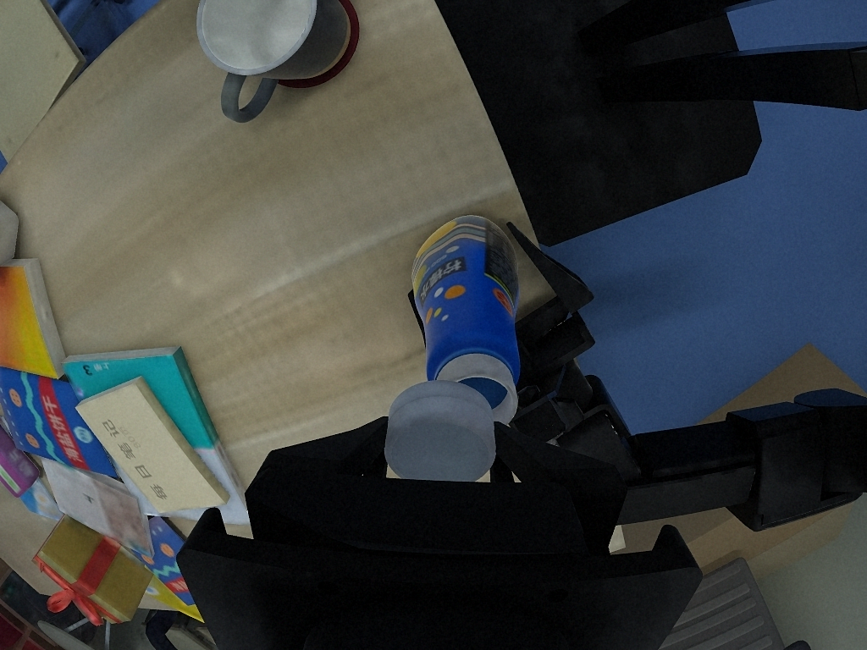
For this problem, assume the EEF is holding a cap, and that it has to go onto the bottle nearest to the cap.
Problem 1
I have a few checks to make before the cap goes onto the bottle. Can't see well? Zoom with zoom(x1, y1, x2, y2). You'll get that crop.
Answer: zoom(310, 260, 580, 530)
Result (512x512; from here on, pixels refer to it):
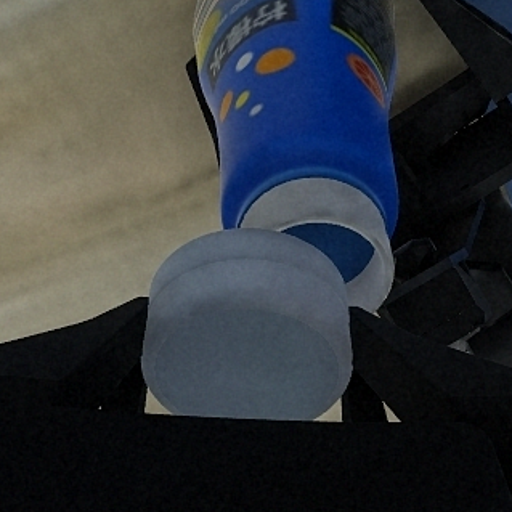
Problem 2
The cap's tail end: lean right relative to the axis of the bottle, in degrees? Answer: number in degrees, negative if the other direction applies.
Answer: 0
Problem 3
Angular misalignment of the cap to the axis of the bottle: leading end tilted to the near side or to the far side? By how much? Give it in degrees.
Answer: 5 deg to the near side
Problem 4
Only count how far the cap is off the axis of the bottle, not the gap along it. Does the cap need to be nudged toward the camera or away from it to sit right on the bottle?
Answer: Away from it
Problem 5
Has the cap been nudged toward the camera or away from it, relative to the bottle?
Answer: Toward it
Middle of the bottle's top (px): (315, 280)
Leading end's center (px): (248, 303)
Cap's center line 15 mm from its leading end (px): (247, 355)
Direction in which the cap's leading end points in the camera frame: [0.03, -0.51, 0.86]
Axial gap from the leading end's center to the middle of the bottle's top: 11.3 mm
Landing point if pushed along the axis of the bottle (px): (249, 271)
